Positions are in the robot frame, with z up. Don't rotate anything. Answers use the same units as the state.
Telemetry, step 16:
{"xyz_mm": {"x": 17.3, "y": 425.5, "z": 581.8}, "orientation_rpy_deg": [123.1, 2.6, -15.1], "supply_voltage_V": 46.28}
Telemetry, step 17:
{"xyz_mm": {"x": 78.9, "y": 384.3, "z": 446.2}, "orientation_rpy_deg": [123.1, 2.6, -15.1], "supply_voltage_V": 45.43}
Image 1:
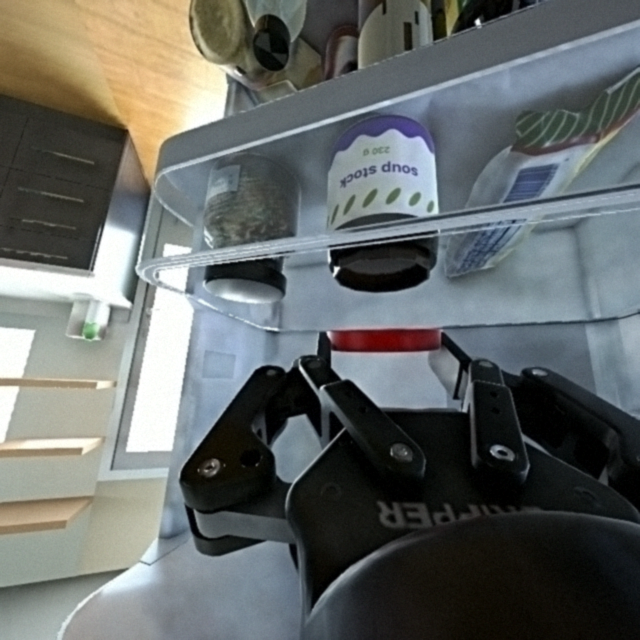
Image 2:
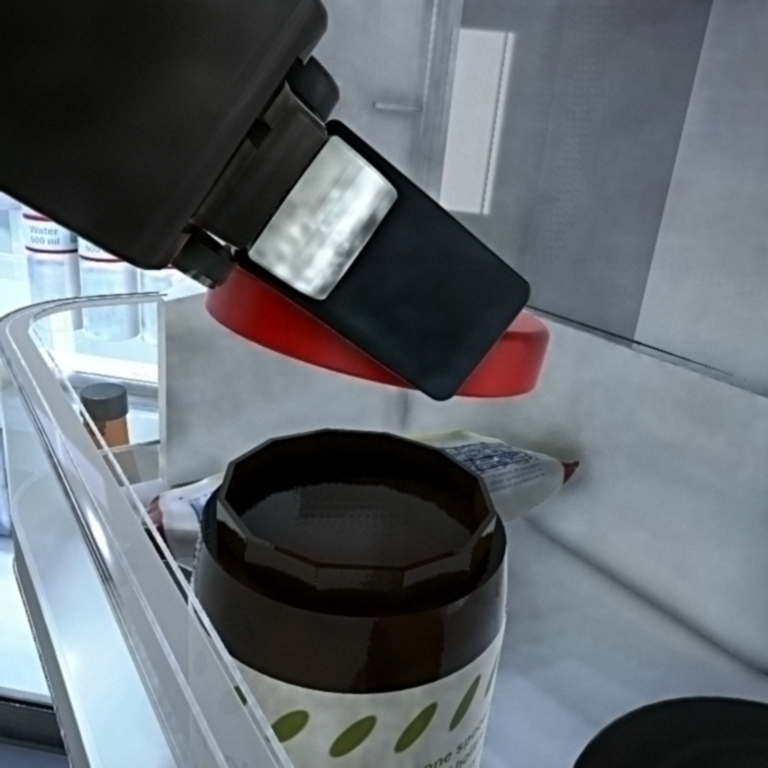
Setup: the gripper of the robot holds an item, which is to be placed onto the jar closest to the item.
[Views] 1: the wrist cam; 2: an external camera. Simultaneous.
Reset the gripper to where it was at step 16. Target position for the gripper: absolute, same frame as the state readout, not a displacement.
{"x": 17.3, "y": 425.5, "z": 581.8}
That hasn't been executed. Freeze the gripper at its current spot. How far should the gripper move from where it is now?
{"x": 0.0, "y": 0.0, "z": 0.0}
